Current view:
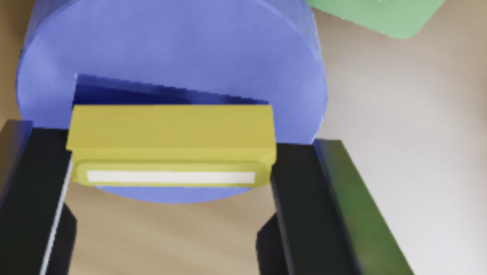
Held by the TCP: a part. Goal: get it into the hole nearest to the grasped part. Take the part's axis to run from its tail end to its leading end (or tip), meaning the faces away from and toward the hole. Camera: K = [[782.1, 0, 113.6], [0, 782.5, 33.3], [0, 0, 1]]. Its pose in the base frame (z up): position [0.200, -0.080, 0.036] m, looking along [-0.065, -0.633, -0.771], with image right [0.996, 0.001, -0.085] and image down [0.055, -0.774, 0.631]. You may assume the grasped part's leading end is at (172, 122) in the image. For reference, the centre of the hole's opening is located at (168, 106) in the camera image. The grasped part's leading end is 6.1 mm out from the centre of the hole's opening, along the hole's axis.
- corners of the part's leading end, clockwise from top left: (74, 105), (271, 105), (270, 139), (79, 139)
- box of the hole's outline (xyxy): [71, 73, 269, 137]
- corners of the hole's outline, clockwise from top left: (75, 73), (269, 101), (257, 137), (71, 110)
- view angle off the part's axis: 45°
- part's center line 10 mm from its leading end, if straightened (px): (170, 169)
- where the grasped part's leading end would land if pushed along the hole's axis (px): (173, 97)

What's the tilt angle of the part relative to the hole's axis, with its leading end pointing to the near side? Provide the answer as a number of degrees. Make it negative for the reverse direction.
-1

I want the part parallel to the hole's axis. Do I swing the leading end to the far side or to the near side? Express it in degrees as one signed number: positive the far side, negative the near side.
-1

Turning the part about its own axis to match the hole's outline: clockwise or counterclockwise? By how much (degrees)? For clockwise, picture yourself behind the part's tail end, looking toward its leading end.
12° clockwise

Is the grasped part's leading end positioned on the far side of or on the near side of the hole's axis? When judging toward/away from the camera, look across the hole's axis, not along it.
near side

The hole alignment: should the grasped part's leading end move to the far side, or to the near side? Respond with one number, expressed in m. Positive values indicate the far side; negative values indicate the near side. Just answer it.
0.0022

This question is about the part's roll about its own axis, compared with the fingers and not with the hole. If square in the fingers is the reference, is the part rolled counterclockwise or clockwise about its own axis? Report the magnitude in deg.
5° counterclockwise

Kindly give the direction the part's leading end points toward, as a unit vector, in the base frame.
[0.00, -0.02, -1.00]

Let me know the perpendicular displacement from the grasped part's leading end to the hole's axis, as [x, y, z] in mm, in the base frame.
[-0.8, -2.2, 0.0]

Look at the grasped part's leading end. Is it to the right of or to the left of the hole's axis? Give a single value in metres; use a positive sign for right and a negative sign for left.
0.0008

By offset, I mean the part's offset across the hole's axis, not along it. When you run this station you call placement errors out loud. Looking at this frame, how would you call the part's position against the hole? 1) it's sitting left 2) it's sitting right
2

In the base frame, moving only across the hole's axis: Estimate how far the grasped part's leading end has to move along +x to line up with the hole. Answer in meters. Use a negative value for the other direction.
-0.0008

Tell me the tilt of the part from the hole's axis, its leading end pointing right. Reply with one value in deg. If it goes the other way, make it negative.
0
